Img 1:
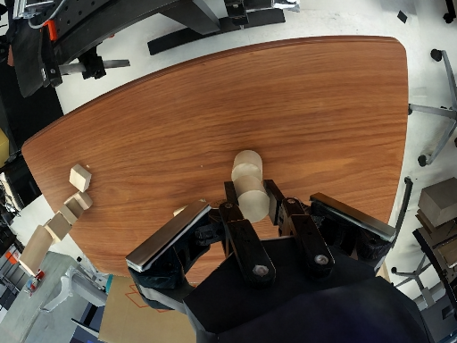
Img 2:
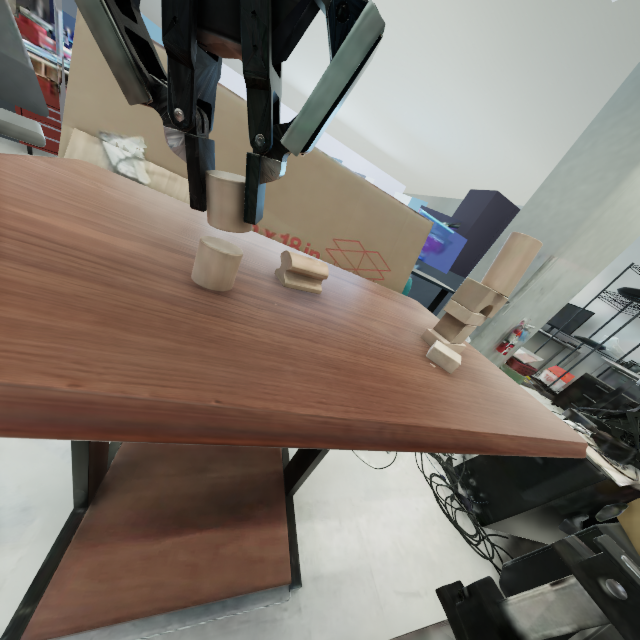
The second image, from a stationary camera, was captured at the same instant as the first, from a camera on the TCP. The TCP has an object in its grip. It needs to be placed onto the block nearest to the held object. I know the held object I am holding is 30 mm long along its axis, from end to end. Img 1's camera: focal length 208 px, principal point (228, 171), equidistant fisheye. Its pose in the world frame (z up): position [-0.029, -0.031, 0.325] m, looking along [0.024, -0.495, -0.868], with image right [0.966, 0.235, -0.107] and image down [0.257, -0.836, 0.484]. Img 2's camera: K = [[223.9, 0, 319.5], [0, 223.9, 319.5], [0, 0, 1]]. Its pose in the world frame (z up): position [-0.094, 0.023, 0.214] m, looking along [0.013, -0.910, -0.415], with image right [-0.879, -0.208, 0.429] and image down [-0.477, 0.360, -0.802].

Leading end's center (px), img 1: (246, 190)
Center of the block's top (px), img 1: (246, 177)
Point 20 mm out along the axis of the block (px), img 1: (246, 189)
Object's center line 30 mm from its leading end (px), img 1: (252, 207)
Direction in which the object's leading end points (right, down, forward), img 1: [-0.09, -0.34, 0.93]
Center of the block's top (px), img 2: (222, 245)
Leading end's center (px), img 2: (230, 225)
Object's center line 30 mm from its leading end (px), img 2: (231, 176)
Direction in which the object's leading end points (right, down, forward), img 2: [-0.24, 0.78, 0.58]
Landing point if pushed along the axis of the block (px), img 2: (225, 243)
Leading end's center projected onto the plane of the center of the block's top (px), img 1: (246, 182)
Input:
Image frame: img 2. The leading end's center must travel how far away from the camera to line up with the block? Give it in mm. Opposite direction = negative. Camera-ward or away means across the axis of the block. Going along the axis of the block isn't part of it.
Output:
-5.1
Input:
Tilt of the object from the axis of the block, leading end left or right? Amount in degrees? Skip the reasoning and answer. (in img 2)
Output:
Right, 13°
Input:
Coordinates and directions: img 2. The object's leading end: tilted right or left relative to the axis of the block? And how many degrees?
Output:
Right, 13°
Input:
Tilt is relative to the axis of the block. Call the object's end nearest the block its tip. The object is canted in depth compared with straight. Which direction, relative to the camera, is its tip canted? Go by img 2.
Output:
Away from the camera
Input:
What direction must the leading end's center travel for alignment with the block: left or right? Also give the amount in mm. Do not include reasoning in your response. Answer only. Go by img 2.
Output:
Left, 1.5 mm
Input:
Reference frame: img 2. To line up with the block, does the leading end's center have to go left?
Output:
Yes
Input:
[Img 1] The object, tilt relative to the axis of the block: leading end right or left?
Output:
Left
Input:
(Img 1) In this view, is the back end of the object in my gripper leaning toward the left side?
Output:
No
